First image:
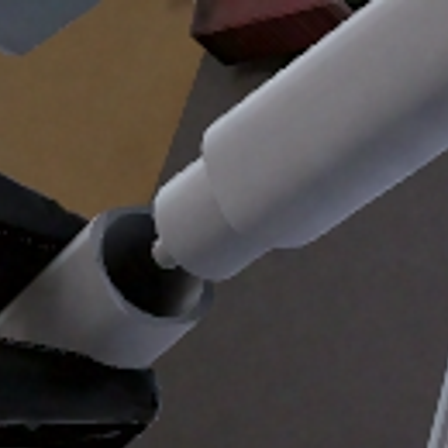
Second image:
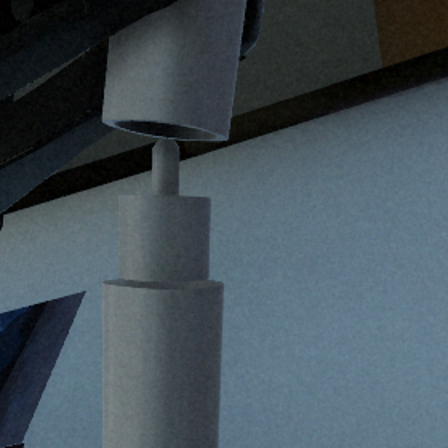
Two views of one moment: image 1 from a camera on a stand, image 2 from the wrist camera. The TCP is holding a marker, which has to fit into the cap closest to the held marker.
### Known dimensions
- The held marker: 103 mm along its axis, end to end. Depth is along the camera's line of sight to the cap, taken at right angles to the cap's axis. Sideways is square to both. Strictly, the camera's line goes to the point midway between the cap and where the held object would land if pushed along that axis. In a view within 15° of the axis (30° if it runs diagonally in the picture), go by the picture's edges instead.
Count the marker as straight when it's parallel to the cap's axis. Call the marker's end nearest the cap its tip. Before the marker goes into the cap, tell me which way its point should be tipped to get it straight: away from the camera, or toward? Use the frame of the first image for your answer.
Away
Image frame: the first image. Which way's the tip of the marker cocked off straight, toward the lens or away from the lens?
Toward
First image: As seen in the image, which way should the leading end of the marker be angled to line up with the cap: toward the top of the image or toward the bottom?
bottom
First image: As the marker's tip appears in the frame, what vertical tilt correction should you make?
Tip tilted down
